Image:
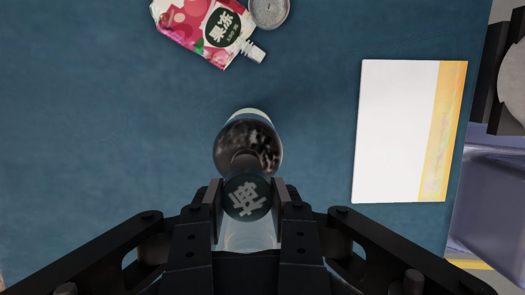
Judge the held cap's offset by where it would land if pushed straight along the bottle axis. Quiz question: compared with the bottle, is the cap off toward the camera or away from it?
Away from it

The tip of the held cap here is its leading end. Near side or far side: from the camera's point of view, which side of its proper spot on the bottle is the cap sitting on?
Far side

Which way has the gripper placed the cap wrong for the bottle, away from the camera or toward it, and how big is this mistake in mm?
Away from the camera, 1 mm.

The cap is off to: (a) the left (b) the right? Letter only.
b

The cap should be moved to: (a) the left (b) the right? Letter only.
a
